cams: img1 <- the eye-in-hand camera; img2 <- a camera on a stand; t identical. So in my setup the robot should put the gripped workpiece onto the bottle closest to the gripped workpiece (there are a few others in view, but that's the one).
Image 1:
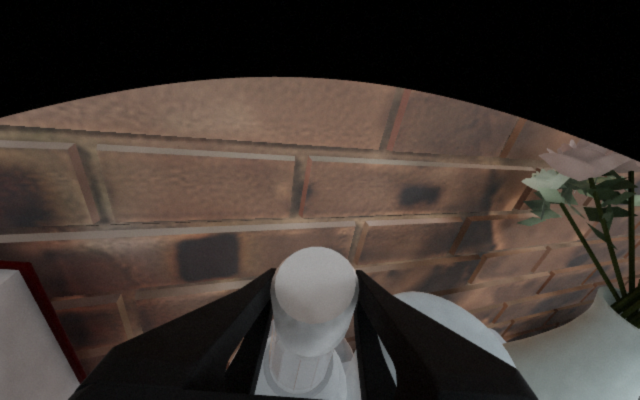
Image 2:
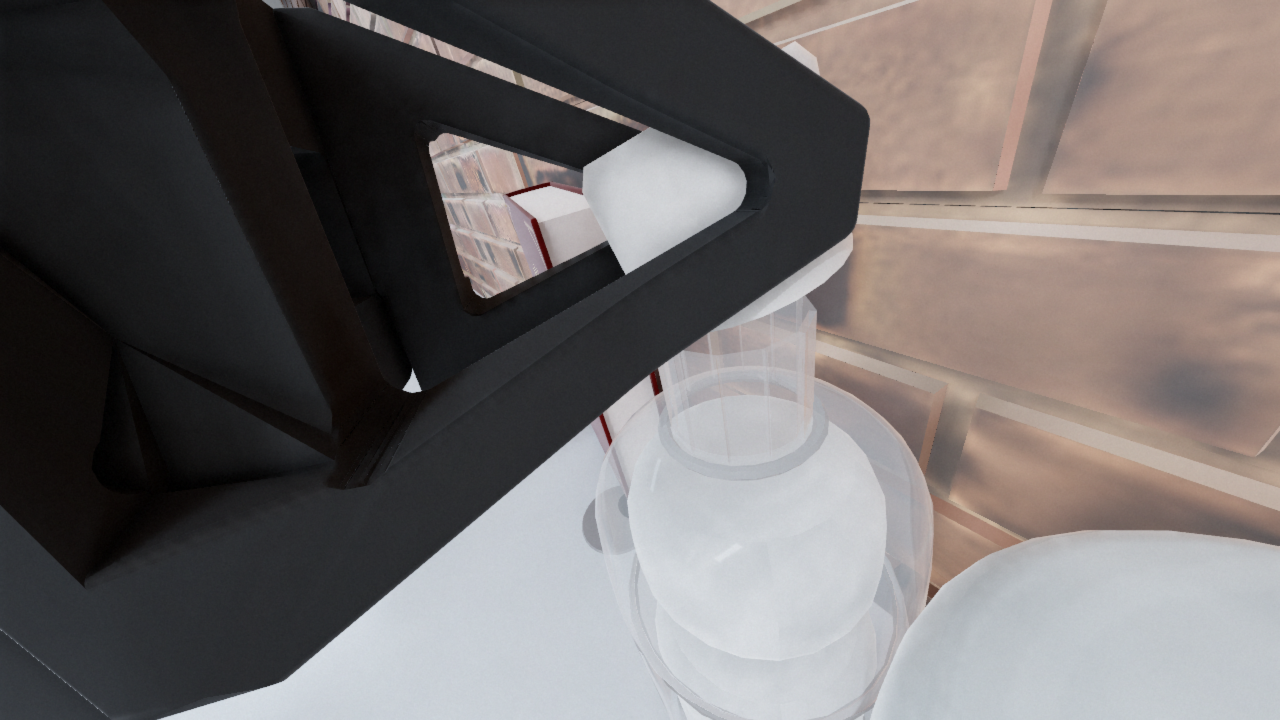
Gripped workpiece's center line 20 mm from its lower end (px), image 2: (699, 170)

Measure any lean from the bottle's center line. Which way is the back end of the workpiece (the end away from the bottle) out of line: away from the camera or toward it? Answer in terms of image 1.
Toward it

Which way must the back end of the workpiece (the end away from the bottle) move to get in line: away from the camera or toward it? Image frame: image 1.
Away from the camera
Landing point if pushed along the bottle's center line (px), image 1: (310, 323)
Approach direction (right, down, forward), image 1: [-0.17, 0.86, 0.49]
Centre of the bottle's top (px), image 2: (727, 314)

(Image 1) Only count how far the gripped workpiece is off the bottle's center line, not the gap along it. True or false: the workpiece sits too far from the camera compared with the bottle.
True

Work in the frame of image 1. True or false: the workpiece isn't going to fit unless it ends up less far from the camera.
True
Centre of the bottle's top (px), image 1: (306, 327)
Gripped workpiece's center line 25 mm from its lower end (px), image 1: (314, 286)
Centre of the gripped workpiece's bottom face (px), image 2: (740, 275)
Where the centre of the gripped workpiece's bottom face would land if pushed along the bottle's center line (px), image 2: (743, 314)
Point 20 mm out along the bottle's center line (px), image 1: (312, 299)
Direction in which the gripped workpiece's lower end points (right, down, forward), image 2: [0.46, 0.77, 0.45]
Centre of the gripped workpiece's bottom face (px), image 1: (312, 312)
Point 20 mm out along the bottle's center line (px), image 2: (717, 212)

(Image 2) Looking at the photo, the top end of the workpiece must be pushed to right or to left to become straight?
right
